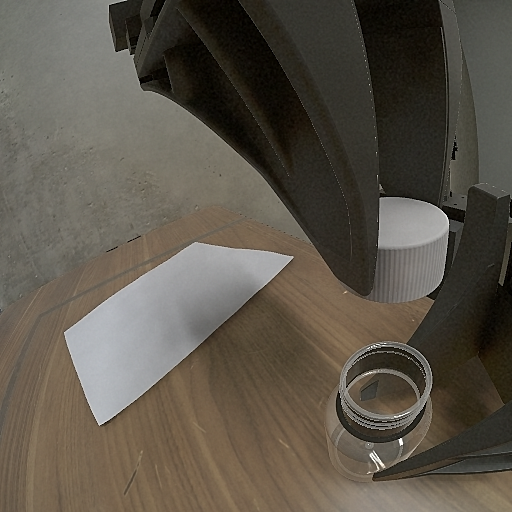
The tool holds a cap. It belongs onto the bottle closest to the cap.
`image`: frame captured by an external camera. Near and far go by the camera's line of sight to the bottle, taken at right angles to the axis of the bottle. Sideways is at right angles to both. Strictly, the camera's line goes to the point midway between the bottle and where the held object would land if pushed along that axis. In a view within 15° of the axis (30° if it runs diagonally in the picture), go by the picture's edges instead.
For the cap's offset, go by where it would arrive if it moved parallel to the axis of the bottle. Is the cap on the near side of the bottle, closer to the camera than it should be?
No
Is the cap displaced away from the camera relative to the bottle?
Yes
